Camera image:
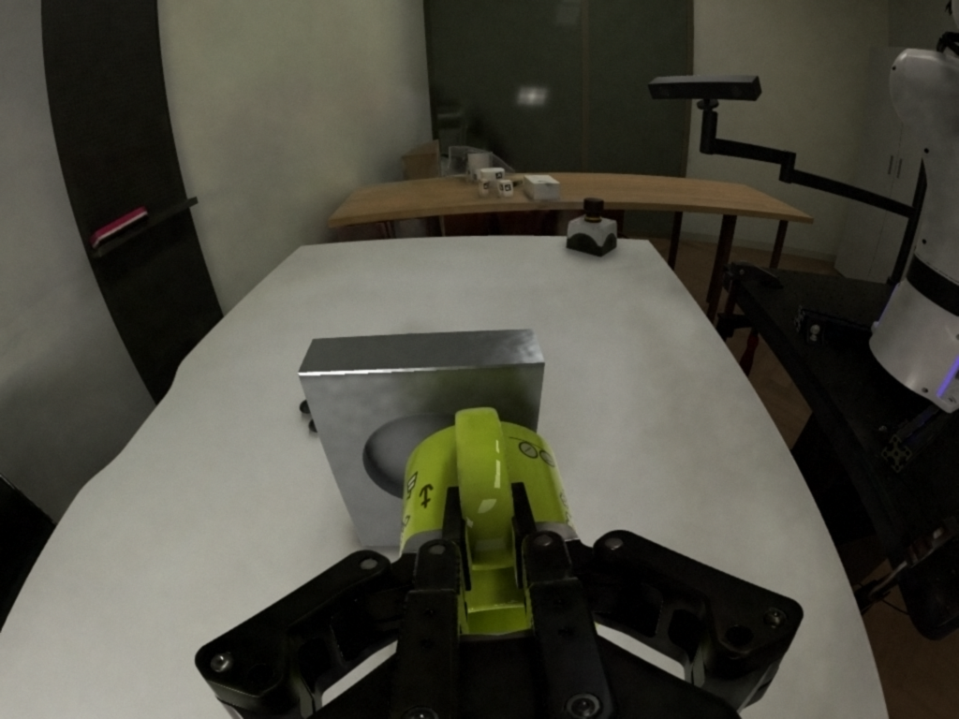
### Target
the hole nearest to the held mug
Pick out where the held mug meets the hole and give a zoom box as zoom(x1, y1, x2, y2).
zoom(360, 280, 780, 700)
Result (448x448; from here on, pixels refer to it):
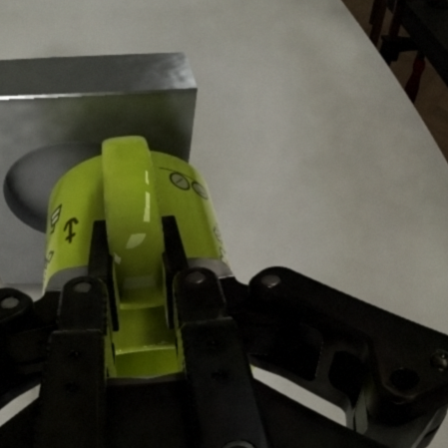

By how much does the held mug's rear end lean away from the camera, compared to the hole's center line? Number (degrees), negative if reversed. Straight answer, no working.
-1

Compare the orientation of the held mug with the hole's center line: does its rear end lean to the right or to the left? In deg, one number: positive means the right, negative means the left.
0

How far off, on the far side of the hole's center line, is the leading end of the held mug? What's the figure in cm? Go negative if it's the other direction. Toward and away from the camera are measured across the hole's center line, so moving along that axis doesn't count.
-1.1

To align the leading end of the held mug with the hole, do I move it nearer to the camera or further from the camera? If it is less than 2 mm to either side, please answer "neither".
Further

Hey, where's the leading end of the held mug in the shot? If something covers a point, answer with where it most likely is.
[129, 208]

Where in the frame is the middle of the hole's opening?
[78, 196]

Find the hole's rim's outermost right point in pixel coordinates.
[153, 193]

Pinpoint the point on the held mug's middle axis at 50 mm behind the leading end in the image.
[138, 291]

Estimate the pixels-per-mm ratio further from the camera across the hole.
1.1

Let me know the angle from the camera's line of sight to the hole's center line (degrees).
50°

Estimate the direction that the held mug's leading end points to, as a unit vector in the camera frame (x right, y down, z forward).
[-0.08, -0.56, 0.83]

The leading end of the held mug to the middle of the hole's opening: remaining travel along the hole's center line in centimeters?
1.9 cm

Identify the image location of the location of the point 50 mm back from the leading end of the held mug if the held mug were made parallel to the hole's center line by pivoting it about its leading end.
[137, 293]
